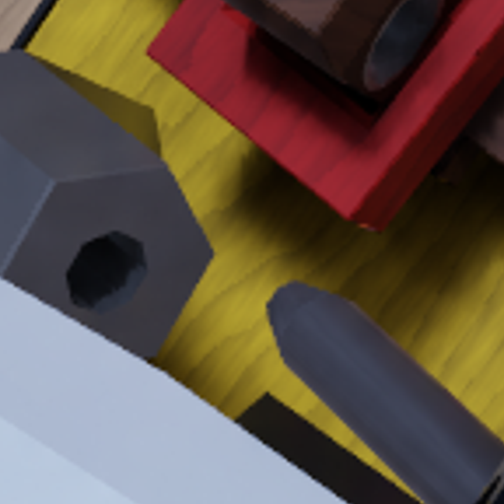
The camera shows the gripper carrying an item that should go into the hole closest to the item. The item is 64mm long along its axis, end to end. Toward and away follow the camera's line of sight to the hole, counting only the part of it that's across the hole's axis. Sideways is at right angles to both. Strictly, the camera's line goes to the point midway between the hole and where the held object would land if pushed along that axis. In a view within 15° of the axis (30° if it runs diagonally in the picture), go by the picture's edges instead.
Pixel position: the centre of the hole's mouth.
(107, 272)
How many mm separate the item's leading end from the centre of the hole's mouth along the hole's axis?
24.9 mm
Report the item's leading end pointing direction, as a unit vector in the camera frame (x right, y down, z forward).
[-0.60, -0.52, 0.61]
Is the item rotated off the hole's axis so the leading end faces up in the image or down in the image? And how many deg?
4° up
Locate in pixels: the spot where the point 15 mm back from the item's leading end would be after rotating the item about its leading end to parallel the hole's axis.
(384, 380)
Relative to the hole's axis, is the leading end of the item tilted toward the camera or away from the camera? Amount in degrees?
7° toward
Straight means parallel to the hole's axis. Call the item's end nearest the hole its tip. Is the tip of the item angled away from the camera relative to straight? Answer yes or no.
no
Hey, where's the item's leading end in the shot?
(285, 300)
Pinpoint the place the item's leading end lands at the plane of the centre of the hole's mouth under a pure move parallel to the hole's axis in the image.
(142, 185)
